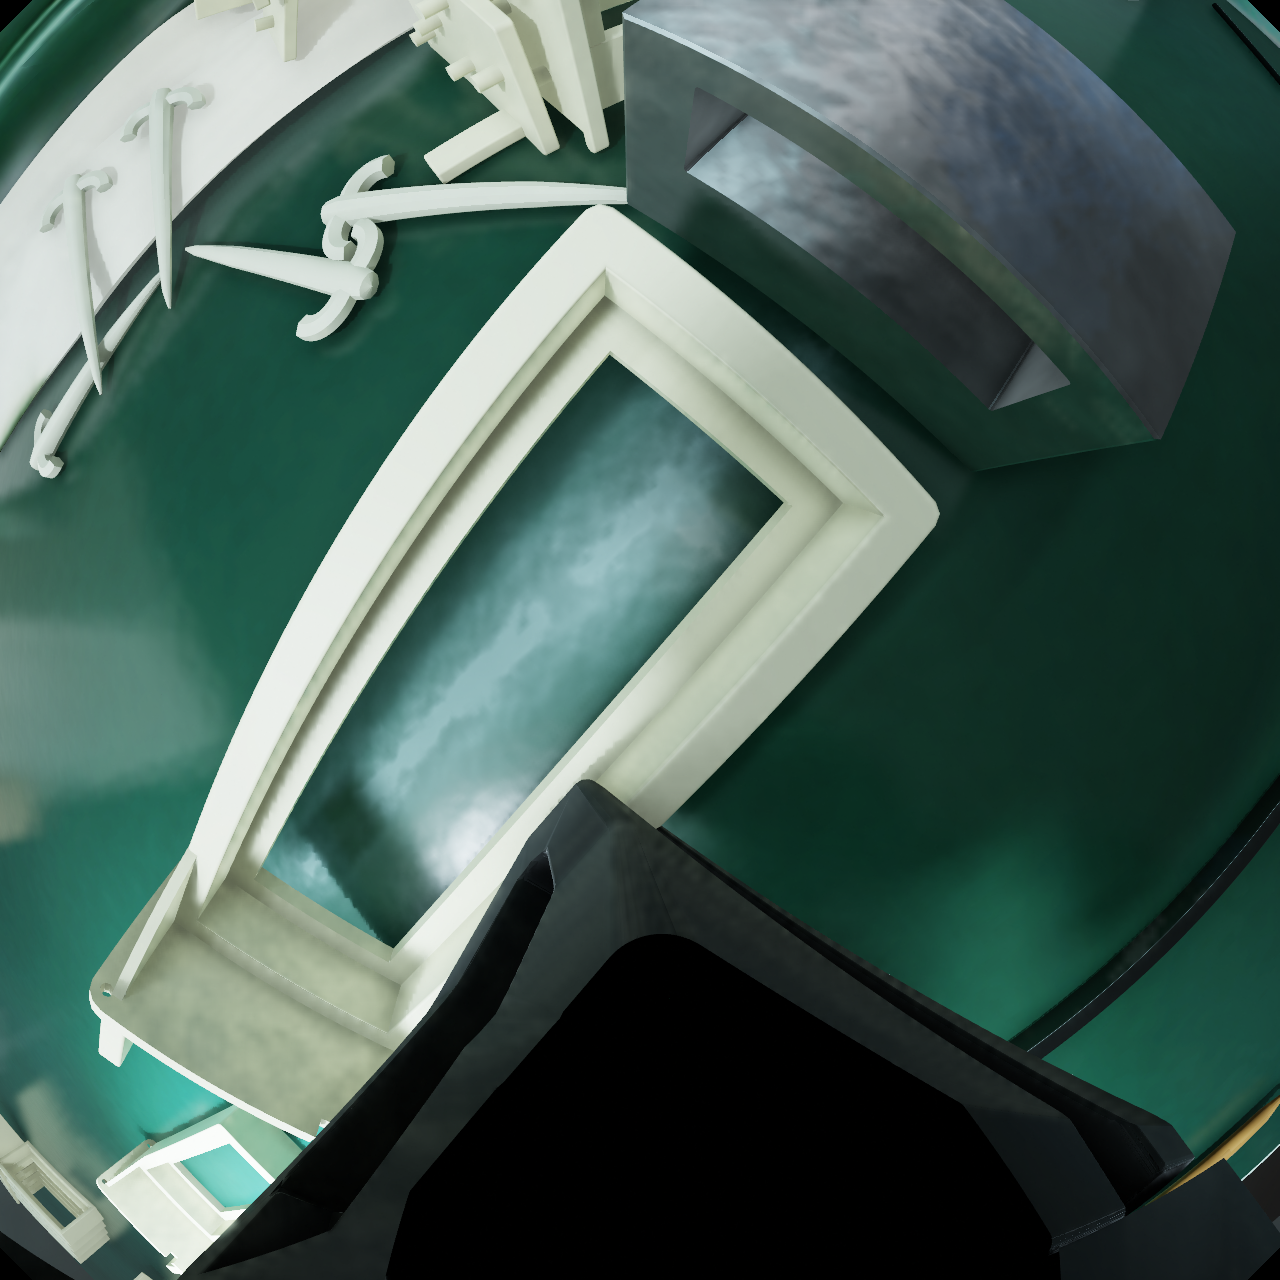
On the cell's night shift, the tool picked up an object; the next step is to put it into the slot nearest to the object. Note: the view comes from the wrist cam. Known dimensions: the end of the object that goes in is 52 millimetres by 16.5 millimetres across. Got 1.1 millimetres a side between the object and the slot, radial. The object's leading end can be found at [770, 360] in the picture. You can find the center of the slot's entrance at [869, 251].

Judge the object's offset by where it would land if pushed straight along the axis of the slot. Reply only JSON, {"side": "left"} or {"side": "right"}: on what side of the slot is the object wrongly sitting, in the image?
{"side": "left"}

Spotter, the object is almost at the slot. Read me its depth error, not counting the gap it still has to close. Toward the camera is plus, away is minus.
-3.2 mm

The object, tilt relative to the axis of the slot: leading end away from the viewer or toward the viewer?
toward

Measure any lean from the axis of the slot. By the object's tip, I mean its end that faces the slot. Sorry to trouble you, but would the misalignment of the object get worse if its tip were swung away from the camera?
No

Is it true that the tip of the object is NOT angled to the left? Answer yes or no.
yes

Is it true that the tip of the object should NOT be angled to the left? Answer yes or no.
no

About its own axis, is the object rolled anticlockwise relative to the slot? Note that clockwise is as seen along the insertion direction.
no

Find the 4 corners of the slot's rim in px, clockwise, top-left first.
[695, 85], [1071, 384], [990, 411], [683, 170]

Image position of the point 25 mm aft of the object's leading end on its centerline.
[634, 519]

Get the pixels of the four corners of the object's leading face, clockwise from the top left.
[599, 196], [946, 512], [885, 495], [599, 242]

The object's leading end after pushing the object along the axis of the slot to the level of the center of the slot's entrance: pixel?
[854, 258]

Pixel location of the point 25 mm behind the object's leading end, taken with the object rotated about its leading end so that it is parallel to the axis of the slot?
[640, 524]
